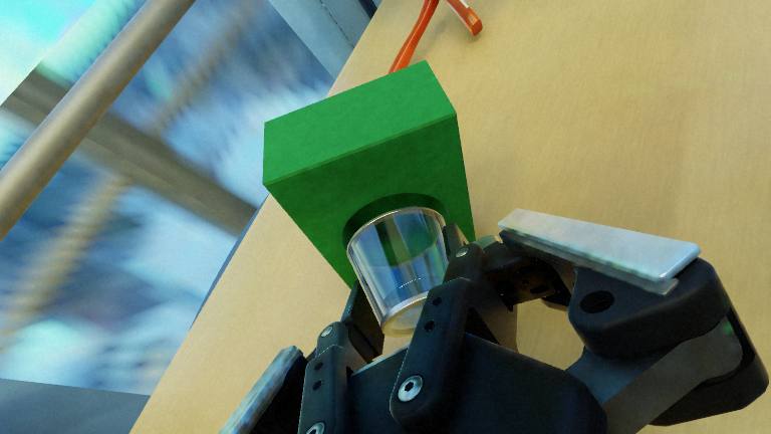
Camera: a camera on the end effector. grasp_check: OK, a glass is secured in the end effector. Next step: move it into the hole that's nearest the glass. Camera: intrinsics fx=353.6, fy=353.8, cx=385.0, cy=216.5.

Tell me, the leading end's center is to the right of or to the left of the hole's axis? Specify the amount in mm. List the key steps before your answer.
Leading end at x=396, y=240, hole at x=396, y=232
Gap along the axis ≈ 4.7 mm
Pushed straight in, it lands at x=394, y=233
Its miss has a component of 2.2 px to the left
Scale that way ≈ 2.04 px/mm
Offset = 2.2 / 2.04 = 1.1 mm
So: 1.1 mm left

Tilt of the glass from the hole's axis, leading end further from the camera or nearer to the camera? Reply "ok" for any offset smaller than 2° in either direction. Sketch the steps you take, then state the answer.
If it were straight, the glass would be seen about 55° from end-on
It's seen about 58° from end-on
Its back end leans 58 - 55 = 3° further from the camera, so its leading end points nearer to the camera
So: nearer

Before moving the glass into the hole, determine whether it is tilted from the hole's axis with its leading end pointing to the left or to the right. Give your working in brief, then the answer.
Leading end at x=396, y=240
30 mm back along its center line: x=418, y=295
If it were straight, that would be at x=412, y=295
The difference has a component of 6.0 px to the right
At about 2.32 px/mm, that's 6.0 / 2.32 = 2.6 mm
Its back end leans asin(2.6 / 30) = 5° that way, so its leading end points to the left
So: left
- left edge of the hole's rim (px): x=343, y=246
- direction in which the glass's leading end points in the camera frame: [-0.29, -0.75, 0.59]
